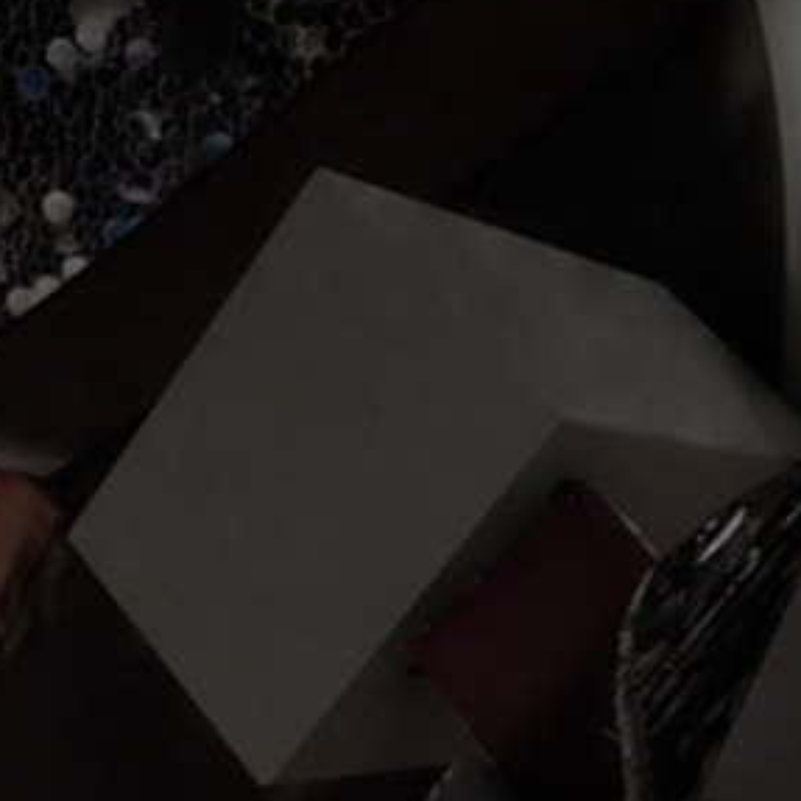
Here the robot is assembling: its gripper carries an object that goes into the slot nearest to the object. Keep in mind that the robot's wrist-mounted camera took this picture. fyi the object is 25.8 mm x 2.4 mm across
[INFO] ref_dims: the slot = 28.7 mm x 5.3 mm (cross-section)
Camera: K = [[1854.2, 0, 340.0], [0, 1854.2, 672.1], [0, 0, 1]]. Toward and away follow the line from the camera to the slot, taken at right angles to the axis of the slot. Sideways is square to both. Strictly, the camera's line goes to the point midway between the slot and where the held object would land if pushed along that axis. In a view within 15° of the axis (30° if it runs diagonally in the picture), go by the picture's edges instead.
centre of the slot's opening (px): (491, 580)
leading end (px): (499, 565)
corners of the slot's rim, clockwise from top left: (562, 477), (587, 480), (426, 675), (399, 676)
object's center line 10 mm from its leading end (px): (554, 635)
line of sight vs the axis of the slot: 67 degrees
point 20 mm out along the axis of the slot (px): (612, 714)
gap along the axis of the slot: 1.7 mm
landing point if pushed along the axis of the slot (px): (488, 554)
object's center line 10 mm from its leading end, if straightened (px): (560, 633)
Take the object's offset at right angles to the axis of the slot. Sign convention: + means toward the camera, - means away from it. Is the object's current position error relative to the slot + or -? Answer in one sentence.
The error is +.
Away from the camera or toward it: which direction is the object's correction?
Away from the camera.
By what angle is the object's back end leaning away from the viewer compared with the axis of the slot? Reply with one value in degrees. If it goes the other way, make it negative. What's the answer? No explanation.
-4
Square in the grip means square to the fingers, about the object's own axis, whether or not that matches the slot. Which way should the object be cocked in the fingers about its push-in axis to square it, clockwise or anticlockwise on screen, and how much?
anticlockwise, 11°
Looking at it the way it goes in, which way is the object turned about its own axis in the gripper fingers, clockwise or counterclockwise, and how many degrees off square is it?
11° clockwise
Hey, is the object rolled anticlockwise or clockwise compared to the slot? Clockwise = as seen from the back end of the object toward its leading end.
clockwise
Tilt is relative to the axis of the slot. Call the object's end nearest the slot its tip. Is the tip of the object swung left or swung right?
It's swung right.
